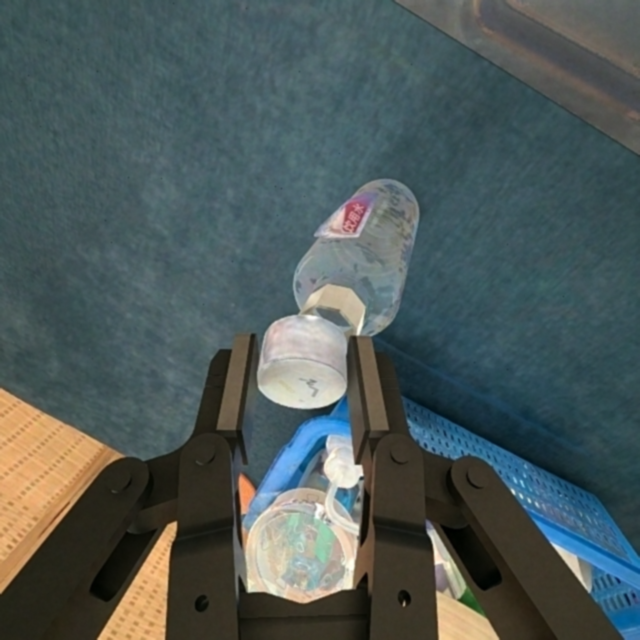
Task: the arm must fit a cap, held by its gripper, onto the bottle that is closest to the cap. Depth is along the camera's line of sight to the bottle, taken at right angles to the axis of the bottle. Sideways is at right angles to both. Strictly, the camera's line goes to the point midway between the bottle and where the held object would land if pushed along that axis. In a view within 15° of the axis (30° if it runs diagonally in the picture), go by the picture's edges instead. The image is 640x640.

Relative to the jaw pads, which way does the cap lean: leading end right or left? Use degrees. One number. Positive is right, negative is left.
5

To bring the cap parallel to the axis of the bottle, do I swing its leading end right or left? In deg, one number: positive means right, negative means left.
17

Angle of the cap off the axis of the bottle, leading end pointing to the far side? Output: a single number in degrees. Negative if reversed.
-7

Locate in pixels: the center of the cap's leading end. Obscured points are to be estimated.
(305, 341)

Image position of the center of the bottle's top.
(325, 332)

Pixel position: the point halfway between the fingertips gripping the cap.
(302, 364)

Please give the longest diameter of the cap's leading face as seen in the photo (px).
82 px

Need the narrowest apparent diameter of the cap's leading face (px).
52 px

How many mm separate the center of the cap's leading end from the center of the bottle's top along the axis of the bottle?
9.8 mm

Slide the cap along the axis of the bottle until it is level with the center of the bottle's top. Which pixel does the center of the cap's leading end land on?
(313, 327)
